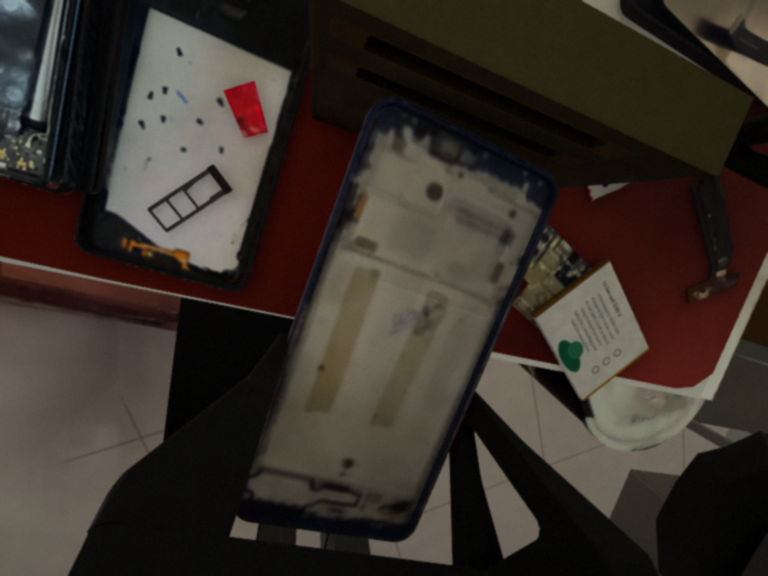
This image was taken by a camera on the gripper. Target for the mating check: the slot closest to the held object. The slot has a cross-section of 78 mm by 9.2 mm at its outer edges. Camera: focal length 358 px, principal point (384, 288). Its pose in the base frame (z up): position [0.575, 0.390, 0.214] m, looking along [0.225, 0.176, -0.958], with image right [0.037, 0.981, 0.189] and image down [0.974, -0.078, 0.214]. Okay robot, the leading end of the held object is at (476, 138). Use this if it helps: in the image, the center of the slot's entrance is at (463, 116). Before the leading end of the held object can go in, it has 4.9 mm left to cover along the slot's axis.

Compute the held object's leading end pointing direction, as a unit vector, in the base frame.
[-0.92, 0.40, -0.02]
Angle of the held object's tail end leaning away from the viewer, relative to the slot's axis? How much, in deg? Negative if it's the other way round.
-2
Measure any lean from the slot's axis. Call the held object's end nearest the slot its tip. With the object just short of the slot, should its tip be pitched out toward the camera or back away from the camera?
Out toward the camera
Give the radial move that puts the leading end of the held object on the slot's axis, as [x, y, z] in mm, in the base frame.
[-2.4, -6.6, 0.0]
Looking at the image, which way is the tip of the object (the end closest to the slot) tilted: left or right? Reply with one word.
right
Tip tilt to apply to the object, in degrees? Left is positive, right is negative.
+3°
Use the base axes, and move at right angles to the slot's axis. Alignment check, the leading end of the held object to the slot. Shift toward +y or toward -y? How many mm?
-y, 6.6 mm
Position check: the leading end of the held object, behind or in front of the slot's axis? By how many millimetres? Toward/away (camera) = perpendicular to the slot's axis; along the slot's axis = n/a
behind, 2.3 mm
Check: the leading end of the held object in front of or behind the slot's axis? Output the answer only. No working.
behind
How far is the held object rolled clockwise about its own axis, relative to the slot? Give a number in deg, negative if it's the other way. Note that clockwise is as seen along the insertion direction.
1
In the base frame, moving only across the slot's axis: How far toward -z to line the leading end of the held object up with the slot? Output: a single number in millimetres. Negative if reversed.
0.0
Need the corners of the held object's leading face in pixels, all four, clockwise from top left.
(391, 89), (559, 175), (545, 177), (385, 97)
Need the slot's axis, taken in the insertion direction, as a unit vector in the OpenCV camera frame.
[0.30, -0.94, -0.15]
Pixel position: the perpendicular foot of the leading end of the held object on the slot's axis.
(458, 131)
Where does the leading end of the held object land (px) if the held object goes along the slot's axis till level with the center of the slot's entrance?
(481, 124)
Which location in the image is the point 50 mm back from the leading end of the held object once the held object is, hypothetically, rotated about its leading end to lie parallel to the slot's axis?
(431, 272)
